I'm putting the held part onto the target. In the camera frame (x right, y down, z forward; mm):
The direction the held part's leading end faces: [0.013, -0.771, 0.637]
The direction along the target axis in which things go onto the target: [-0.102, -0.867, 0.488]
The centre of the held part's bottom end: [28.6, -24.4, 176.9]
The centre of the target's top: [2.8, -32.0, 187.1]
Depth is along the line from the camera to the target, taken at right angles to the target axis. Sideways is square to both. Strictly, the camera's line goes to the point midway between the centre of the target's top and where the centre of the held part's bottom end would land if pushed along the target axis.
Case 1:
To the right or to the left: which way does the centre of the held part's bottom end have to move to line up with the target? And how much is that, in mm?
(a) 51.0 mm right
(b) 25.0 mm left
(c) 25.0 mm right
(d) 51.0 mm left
b

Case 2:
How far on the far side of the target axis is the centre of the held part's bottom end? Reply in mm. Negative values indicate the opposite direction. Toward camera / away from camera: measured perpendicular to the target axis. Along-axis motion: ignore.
-0.5

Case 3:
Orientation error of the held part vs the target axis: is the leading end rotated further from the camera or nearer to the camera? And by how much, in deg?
further, 11 degrees

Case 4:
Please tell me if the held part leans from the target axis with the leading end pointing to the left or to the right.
right
